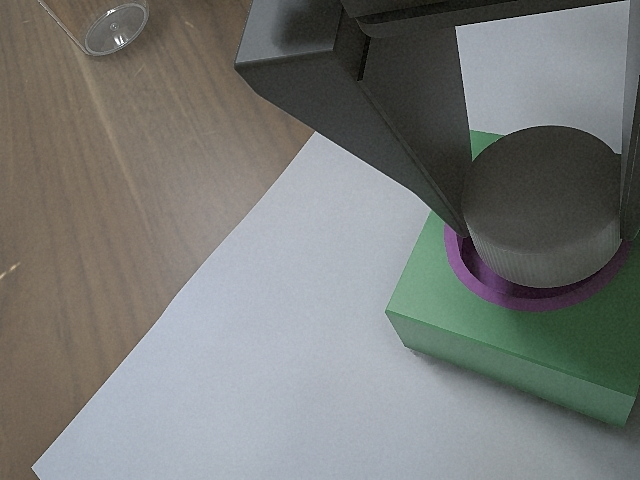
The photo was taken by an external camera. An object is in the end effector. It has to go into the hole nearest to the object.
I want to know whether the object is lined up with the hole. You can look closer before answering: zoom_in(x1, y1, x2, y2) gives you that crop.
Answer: zoom_in(330, 40, 640, 350)
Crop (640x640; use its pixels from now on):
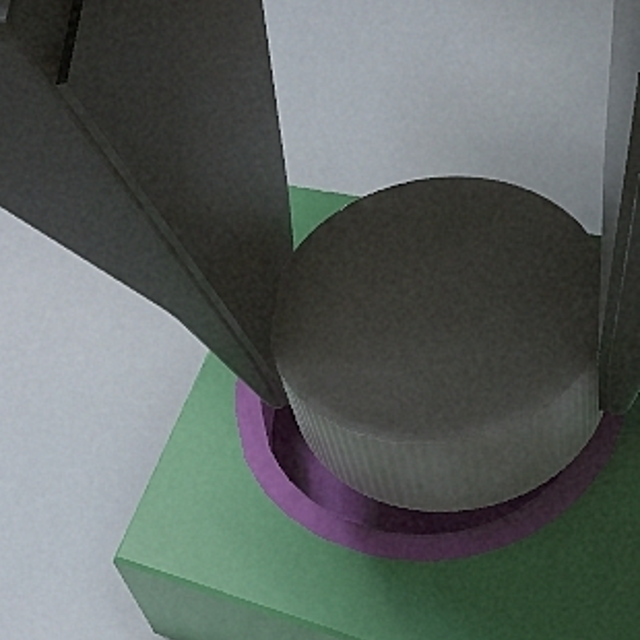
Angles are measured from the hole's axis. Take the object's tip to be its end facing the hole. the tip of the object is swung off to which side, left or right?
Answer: right
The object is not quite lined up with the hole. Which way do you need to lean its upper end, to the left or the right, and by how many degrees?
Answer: To the right, 5°
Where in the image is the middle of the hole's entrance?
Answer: [420, 389]
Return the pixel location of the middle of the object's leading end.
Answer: [450, 385]
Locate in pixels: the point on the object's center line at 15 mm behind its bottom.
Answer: [438, 318]
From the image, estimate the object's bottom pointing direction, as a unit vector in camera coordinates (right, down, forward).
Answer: [0.39, 0.50, 0.78]
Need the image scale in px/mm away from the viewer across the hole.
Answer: 6.8
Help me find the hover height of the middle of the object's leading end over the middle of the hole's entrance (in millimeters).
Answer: 1.7 mm
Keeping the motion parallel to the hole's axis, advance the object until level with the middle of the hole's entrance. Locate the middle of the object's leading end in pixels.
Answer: [450, 392]
